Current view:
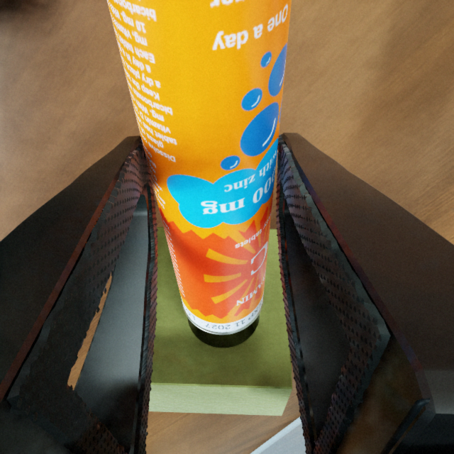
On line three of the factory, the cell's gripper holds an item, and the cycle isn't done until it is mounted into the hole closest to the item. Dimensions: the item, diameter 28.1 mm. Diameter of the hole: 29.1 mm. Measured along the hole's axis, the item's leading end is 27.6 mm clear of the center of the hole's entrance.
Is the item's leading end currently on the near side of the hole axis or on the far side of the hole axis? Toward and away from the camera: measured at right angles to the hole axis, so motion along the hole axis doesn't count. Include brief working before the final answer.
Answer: Leading end at [222, 295], hole at [223, 312]
Gap along the axis ≈ 27.6 mm
Pushed straight in, it lands at [225, 325]
Its miss has a component of 13.4 px to the near side
Scale that way ≈ 2.38 px/mm
Offset = 13.4 / 2.38 = 5.6 mm
=> Near side

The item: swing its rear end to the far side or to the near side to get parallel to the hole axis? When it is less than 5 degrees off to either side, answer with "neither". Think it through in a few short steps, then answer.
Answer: Leading end at [222, 295]
50 mm back along its center line: [215, 206]
If it were straight, that would be at [216, 210]
The difference has a component of 4.1 px to the far side
At about 3.25 px/mm, that's 4.1 / 3.25 = 1.3 mm
Its rear end leans asin(1.3 / 50) = 1° that way, so its leading end points to the near side
=> neither

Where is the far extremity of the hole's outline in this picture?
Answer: [220, 279]

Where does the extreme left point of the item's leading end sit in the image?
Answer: [181, 299]

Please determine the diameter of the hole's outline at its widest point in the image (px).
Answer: 73 px

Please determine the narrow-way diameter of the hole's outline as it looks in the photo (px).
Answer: 68 px

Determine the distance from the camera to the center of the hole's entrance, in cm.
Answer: 18.0 cm

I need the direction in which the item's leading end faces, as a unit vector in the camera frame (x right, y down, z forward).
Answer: [0.03, 0.57, 0.82]
